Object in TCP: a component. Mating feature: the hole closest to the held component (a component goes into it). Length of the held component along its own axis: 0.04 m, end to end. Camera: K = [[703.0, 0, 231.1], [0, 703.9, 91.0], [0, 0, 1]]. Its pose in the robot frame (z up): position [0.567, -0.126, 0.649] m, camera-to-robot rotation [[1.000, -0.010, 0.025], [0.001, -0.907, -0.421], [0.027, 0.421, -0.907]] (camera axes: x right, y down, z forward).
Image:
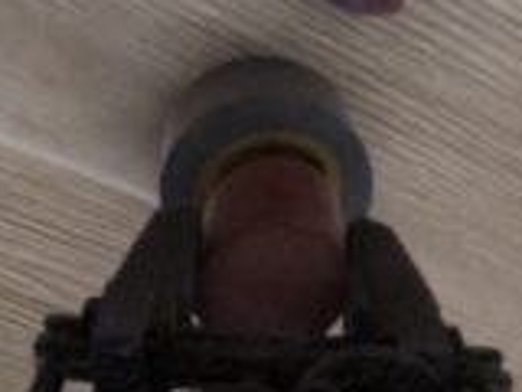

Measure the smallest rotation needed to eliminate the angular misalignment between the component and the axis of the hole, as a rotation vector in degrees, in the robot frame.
[7, 5, 0]

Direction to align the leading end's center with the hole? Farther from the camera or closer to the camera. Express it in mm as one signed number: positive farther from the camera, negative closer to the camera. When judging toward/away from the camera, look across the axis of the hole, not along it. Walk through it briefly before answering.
Leading end at [271, 215], hole at [266, 194]
Gap along the axis ≈ 18.2 mm
Pushed straight in, it lands at [267, 182]
Its miss has a component of 11.8 px closer to the camera
Scale that way ≈ 2.6 px/mm
Offset = 11.8 / 2.6 = 4.5 mm
Answer: 4.5

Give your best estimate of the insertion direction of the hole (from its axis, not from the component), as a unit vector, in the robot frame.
[0.00, 0.00, -1.00]

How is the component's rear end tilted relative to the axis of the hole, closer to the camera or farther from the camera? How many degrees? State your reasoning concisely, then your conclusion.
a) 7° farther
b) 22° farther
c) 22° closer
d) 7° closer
Leading end at [271, 215]
30 mm back along its center line: [271, 269]
If it were straight, that would be at [280, 281]
The difference has a component of 12.0 px closer to the camera
At about 3.04 px/mm, that's 12.0 / 3.04 = 3.9 mm
Its rear end leans asin(3.9 / 30) = 7° that way, so its leading end points farther from the camera
Answer: d

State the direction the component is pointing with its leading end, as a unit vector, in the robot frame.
[0.08, -0.12, -0.99]

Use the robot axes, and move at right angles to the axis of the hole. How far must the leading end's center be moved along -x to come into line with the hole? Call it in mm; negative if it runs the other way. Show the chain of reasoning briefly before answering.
Move right ≈ -0.7 mm, along [0.99, 0.13, 0.00]
Move farther from the camera ≈ 4.5 mm, along [0.13, -0.99, 0.00]
x: -0.7 × 0.99 + 4.5 × 0.13 = -0.1 mm
Answer: 0.1

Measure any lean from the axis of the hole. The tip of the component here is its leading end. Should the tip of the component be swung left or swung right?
It should be swung left.

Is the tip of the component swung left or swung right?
It's swung right.

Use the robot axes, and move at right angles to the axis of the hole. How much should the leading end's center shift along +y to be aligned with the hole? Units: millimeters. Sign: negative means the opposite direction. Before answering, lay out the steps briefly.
Move right ≈ -0.7 mm, along [0.99, 0.13, 0.00]
Move farther from the camera ≈ 4.5 mm, along [0.13, -0.99, 0.00]
y: -0.7 × 0.13 + 4.5 × -0.99 = -4.5 mm
Answer: -4.5
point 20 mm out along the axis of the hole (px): [271, 231]
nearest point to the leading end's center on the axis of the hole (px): [270, 227]
